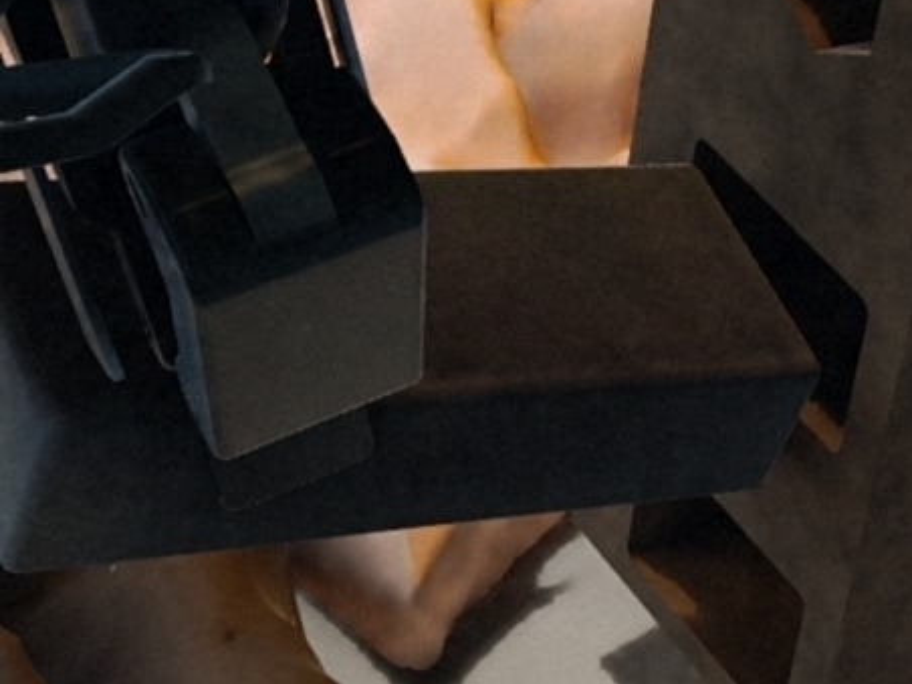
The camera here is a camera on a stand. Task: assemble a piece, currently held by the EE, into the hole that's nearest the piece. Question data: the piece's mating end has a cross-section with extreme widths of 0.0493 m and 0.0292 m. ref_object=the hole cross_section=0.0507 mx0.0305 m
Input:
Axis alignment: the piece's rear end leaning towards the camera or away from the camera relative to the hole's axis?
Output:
towards

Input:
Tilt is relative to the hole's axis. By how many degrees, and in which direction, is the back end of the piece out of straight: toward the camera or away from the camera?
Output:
4°, toward the camera

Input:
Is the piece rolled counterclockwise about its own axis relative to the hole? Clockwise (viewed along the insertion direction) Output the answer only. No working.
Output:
no

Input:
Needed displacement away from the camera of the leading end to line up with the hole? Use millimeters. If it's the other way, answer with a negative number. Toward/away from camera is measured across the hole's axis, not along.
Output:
-6.8

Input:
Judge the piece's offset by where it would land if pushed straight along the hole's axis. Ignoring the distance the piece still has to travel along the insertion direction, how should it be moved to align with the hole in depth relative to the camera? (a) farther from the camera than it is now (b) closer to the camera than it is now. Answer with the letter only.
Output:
b

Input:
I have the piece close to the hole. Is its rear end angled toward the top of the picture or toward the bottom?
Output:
Top

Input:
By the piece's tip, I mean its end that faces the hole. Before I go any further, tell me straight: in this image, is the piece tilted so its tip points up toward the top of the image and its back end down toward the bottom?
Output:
No
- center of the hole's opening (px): (766, 293)
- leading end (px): (731, 325)
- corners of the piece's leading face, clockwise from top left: (698, 160), (831, 370), (764, 492), (639, 283)
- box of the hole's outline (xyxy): [672, 131, 870, 458]
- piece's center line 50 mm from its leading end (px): (458, 343)
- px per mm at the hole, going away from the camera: 3.2
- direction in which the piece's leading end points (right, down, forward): [0.77, -0.05, 0.64]
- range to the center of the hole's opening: 49.4 cm
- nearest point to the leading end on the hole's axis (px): (746, 298)
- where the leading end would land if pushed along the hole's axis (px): (751, 320)
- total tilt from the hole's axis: 10 degrees
